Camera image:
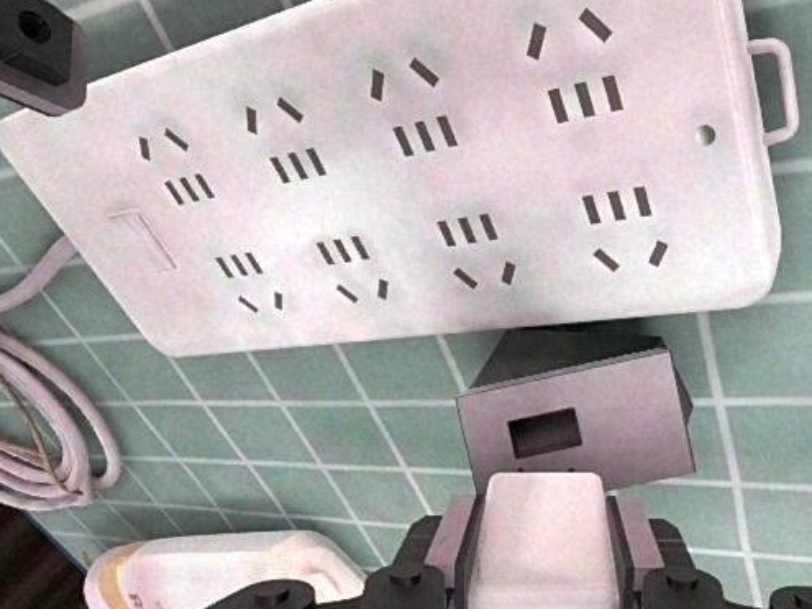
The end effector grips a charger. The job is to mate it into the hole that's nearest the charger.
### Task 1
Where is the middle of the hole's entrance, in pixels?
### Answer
(544, 433)
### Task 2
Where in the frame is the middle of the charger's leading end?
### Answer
(545, 479)
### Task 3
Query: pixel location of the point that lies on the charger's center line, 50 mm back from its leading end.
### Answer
(544, 589)
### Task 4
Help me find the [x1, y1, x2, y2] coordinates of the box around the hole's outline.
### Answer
[506, 406, 582, 460]
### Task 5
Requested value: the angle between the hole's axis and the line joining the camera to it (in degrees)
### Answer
8°
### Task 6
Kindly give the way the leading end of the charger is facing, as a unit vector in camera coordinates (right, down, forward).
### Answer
[-0.02, -0.29, 0.96]
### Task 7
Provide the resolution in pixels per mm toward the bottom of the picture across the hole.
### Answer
3.8
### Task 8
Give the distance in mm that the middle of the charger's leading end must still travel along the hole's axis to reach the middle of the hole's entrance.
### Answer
Unclear from nearly end-on: probably 2 to 23 mm. A side view would settle it.
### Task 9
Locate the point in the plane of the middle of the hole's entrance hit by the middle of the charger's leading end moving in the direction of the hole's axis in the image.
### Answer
(546, 471)
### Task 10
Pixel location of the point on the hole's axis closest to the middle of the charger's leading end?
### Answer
(543, 439)
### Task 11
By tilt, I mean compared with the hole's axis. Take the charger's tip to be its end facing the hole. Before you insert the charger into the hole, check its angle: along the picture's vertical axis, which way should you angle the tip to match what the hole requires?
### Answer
Down
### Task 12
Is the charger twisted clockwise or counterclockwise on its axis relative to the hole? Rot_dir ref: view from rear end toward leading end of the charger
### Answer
Clockwise
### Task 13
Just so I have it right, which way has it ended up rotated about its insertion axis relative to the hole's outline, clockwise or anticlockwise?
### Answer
Clockwise
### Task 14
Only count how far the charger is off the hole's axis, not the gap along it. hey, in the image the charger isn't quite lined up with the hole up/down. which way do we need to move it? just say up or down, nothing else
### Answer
up
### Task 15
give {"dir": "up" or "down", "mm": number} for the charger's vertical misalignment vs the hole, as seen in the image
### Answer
{"dir": "down", "mm": 10.1}
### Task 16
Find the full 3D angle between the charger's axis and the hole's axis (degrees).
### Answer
13°
